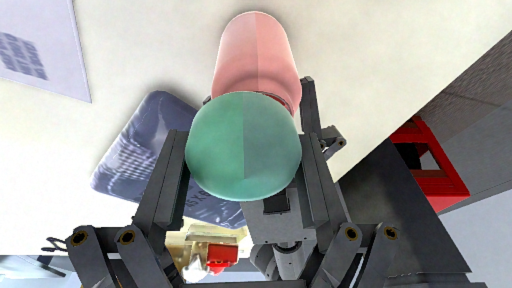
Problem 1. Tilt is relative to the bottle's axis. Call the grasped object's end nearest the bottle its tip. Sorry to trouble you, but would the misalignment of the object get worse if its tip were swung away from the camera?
Yes
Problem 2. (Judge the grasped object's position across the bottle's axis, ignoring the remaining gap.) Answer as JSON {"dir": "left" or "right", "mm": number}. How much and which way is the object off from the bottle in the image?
{"dir": "left", "mm": 10.3}
